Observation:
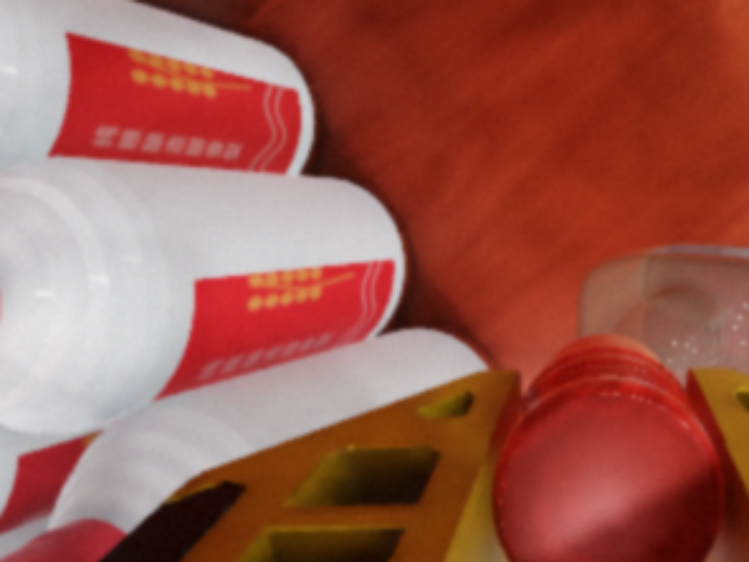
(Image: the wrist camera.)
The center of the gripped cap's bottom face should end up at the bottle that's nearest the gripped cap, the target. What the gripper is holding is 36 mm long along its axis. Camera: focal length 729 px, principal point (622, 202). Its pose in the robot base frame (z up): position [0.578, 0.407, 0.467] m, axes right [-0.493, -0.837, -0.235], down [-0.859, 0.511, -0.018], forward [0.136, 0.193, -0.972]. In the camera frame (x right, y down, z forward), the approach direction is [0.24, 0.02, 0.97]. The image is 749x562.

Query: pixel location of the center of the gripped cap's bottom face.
(604, 405)
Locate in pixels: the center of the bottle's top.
(656, 353)
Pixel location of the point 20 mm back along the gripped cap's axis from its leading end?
(606, 448)
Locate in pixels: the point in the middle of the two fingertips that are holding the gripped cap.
(604, 401)
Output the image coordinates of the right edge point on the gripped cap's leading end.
(676, 405)
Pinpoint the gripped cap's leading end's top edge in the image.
(604, 333)
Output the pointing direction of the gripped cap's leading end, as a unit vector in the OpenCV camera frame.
[-0.03, 0.03, 1.00]
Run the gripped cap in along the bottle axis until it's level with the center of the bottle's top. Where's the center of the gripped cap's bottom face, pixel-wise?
(647, 363)
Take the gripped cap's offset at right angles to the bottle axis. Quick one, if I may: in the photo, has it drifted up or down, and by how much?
Down, 1.9 mm
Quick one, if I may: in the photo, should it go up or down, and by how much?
Up, 1.9 mm
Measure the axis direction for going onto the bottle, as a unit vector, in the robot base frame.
[0.00, 0.00, -1.00]
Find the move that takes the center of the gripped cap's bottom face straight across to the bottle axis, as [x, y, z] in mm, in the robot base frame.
[0.8, -2.4, 0.0]
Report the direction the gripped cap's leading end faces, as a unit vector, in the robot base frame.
[0.13, 0.24, -0.96]
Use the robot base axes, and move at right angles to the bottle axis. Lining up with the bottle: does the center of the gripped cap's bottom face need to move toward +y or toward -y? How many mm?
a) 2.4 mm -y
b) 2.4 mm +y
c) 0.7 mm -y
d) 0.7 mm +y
a
